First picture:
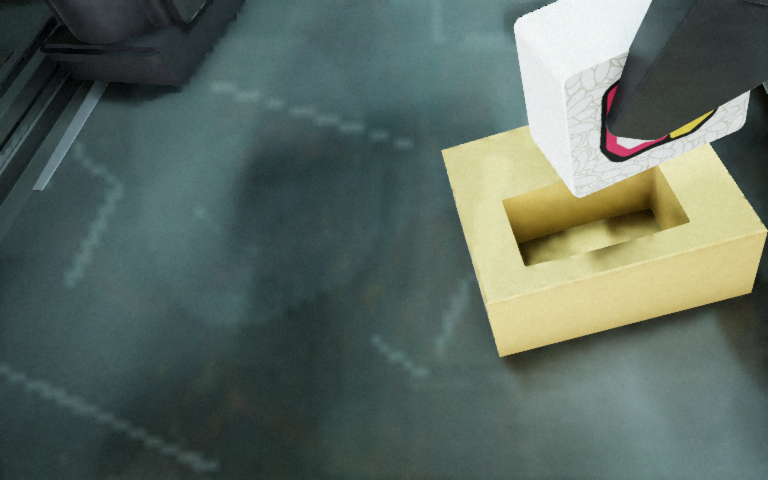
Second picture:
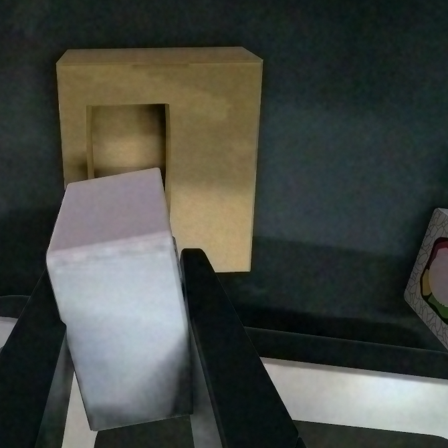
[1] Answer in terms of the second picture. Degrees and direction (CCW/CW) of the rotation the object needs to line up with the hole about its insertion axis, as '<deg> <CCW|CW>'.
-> 9 CW

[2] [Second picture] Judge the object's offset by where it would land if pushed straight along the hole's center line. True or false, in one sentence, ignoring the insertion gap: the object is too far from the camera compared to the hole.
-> True, it is too far from the camera.

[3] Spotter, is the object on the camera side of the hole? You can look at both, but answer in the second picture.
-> No

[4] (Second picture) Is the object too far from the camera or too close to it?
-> Too far from the camera, by 9.0 mm.
